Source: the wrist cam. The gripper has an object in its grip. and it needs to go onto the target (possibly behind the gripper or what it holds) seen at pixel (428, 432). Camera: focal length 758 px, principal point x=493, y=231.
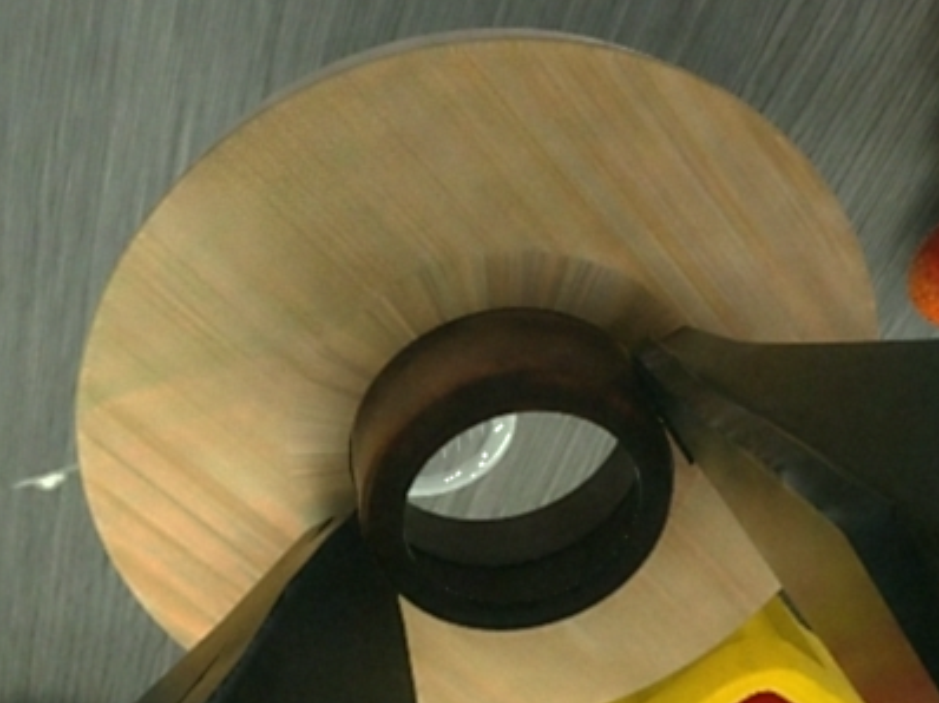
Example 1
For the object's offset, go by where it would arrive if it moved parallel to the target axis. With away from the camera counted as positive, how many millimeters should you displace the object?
13.3 mm
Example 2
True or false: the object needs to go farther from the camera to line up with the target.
True
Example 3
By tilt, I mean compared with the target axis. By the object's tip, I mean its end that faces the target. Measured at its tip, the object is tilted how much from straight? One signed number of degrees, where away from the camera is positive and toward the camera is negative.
+8°
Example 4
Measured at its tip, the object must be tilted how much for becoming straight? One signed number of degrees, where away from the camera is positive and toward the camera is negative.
-8°
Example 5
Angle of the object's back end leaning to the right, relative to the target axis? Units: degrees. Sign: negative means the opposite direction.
-1
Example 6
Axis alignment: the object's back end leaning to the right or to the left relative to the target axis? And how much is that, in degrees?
left, 1°
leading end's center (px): x=494, y=402
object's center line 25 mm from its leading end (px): x=522, y=504
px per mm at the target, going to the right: 5.4
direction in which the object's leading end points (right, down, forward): [-0.15, -0.34, 0.93]
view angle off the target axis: 43°
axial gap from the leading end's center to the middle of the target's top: 11.1 mm
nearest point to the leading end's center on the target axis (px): x=436, y=477
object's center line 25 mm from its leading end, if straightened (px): x=529, y=522
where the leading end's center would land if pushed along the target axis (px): x=482, y=361
